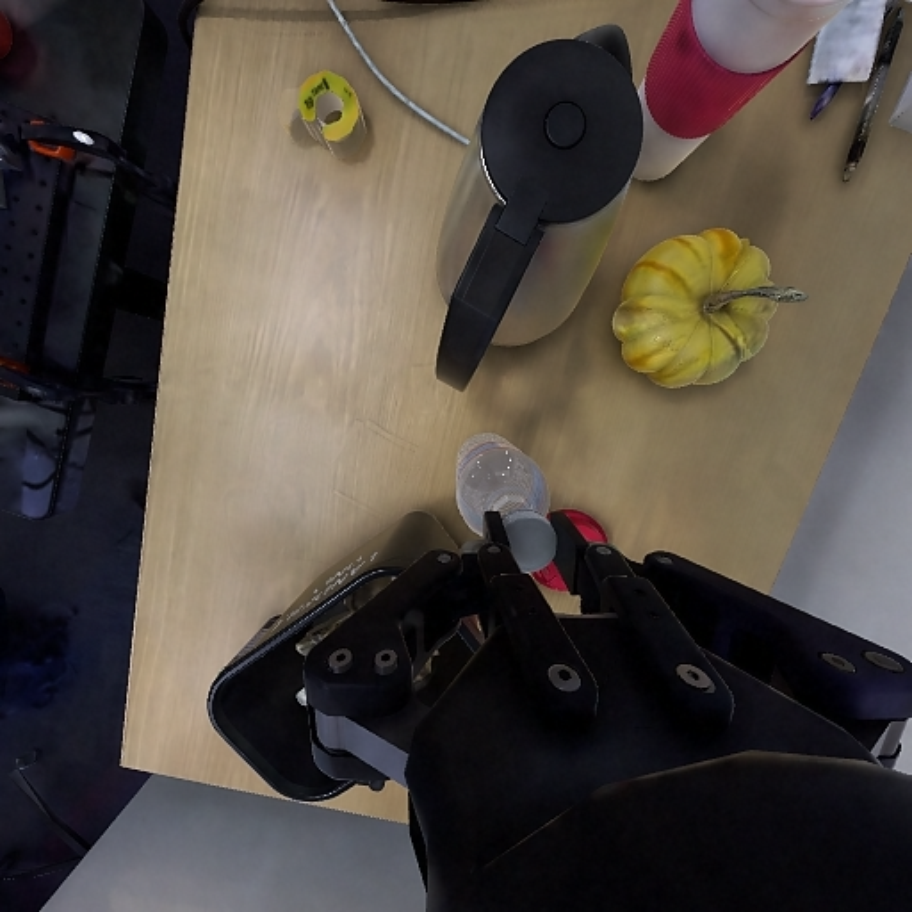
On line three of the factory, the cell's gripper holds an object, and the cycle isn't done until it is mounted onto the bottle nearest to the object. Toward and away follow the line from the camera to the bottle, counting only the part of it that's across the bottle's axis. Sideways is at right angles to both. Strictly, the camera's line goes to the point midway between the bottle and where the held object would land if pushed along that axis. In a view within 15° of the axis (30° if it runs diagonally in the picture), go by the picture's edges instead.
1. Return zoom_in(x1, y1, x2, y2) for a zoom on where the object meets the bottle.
zoom_in(420, 440, 600, 620)
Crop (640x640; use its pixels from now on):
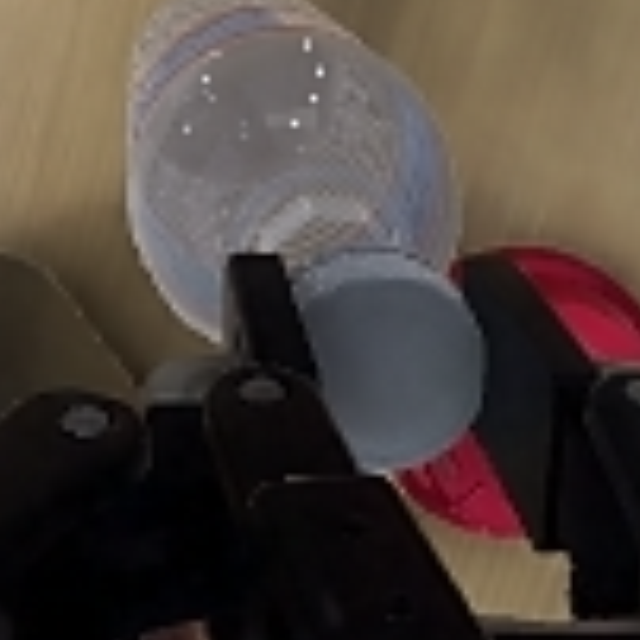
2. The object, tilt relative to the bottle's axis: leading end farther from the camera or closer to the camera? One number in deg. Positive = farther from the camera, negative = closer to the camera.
1
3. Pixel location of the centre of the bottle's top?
(331, 279)
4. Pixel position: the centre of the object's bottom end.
(365, 340)
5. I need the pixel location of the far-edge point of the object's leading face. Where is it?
(408, 428)
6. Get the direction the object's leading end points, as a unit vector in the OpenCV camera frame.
[0.01, -0.15, 0.99]
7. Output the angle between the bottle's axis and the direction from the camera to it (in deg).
21°
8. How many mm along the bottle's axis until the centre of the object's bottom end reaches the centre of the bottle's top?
Can't tell exactly at this size: probably 5 to 26 mm. A closer look would help.
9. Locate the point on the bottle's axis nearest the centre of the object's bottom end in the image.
(356, 331)
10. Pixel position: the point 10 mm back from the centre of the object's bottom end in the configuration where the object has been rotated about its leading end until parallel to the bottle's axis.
(380, 369)
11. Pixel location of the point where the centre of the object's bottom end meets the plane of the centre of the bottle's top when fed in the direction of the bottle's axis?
(339, 287)
